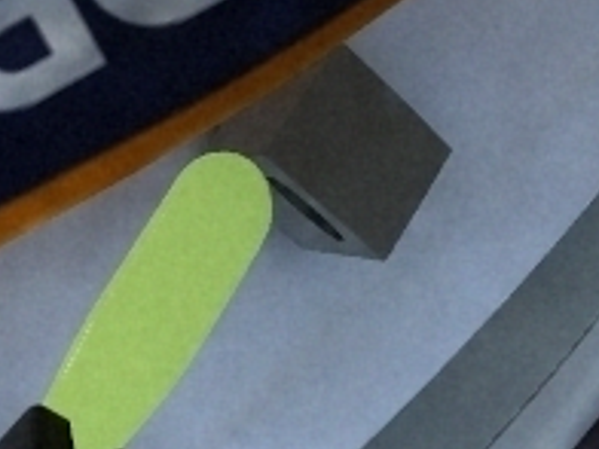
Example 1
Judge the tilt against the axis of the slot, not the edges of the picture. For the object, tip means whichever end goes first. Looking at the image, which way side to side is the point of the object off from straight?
Left
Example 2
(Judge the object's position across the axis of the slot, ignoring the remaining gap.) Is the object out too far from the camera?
No
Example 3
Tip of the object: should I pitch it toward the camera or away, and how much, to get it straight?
Toward, 3°
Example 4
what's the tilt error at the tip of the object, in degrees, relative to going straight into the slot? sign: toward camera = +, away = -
-3°
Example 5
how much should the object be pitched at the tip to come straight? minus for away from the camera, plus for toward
+3°
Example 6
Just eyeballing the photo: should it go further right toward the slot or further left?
It should go further right.
